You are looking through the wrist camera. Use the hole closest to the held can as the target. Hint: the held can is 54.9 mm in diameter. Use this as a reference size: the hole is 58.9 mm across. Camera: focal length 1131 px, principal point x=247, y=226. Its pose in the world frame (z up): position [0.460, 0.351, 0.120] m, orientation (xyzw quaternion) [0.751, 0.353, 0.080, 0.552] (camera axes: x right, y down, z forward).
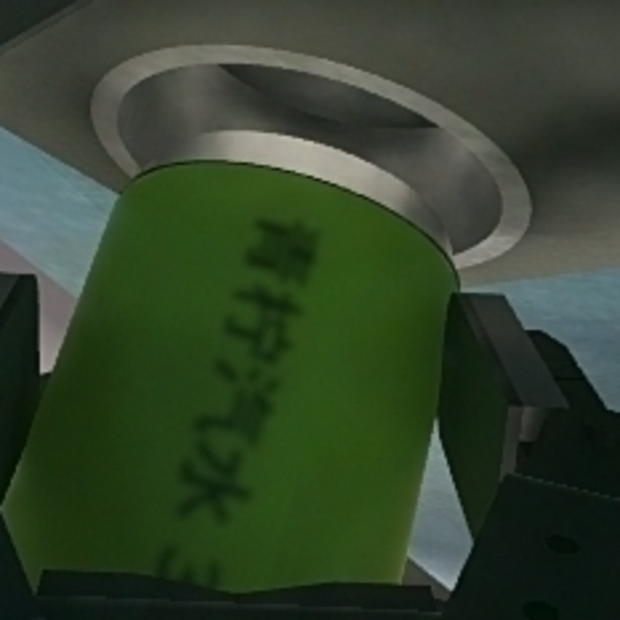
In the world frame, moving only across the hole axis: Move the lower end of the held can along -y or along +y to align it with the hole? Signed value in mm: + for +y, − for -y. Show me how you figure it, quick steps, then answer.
Move right ≈ -0.6 mm, along [0.81, 0.58, 0.00]
Move farther from the camera ≈ -10.4 mm, along [0.58, -0.81, 0.00]
y: -0.6 × 0.58 + -10.4 × -0.81 = 8.1 mm
So: 8.1
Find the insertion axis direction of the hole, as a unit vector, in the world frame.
[0.00, 0.00, -1.00]
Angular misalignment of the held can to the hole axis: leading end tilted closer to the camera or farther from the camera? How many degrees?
Farther, 3°
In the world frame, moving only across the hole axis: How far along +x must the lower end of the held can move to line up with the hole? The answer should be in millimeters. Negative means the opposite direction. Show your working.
Move right ≈ -0.6 mm, along [0.81, 0.58, 0.00]
Move farther from the camera ≈ -10.4 mm, along [0.58, -0.81, 0.00]
x: -0.6 × 0.81 + -10.4 × 0.58 = -6.5 mm
So: -6.5
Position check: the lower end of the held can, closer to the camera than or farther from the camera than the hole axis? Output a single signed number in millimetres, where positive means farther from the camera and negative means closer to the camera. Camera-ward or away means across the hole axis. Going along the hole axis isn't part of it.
10.4
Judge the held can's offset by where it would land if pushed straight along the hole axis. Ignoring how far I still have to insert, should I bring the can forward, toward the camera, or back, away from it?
I should bring it forward.
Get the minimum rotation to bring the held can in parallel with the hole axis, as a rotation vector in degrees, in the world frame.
[2, 2, 0]
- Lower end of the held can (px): x=296, y=217
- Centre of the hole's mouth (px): x=304, y=175
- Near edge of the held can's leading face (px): x=318, y=140
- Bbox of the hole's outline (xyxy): [116, 62, 501, 262]
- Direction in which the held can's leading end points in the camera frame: [0.27, -0.86, 0.43]
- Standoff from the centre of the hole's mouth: 2.4 mm
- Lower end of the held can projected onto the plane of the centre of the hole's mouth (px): x=300, y=204
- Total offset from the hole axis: 10.4 mm
